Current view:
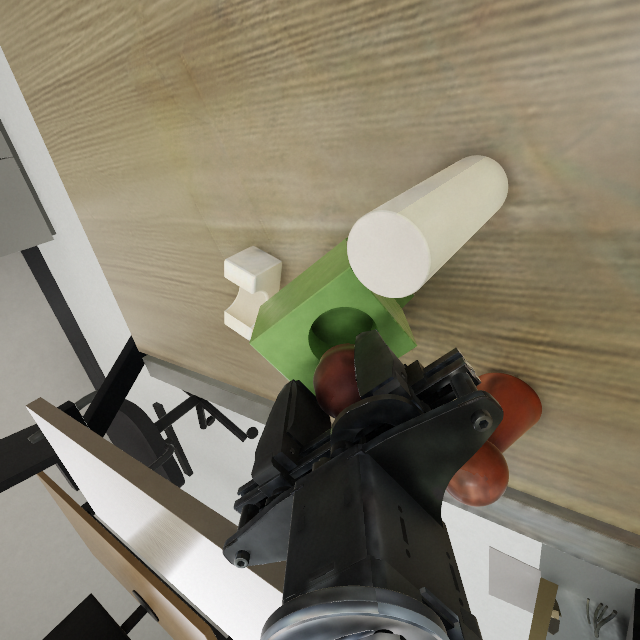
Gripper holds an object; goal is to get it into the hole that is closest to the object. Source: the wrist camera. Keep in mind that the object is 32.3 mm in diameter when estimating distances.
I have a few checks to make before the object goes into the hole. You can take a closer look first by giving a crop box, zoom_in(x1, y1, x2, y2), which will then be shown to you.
zoom_in(240, 290, 440, 490)
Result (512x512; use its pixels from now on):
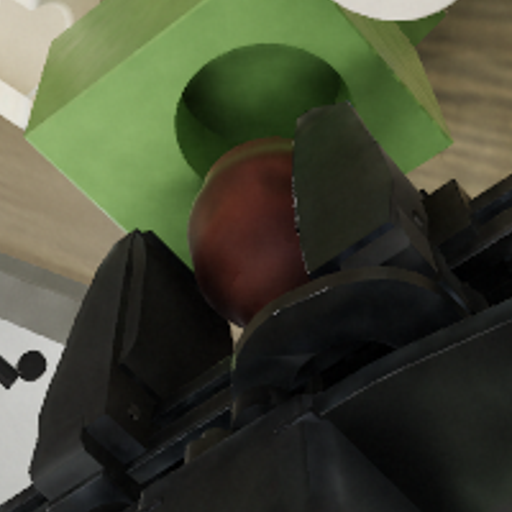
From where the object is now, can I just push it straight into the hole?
Not yet. Swing the object's rear end 4° left and 6° toward the camera, pivoting on its leading end. Shift the object 13 mm toward the camera. Then slide it straight in.
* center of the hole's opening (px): (265, 124)
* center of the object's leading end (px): (269, 191)
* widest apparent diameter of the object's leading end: 140 px
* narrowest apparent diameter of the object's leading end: 107 px
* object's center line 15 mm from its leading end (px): (281, 246)
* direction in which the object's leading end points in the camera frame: [-0.08, -0.55, 0.83]
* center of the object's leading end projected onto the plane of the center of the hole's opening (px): (269, 185)
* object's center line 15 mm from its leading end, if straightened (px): (274, 240)
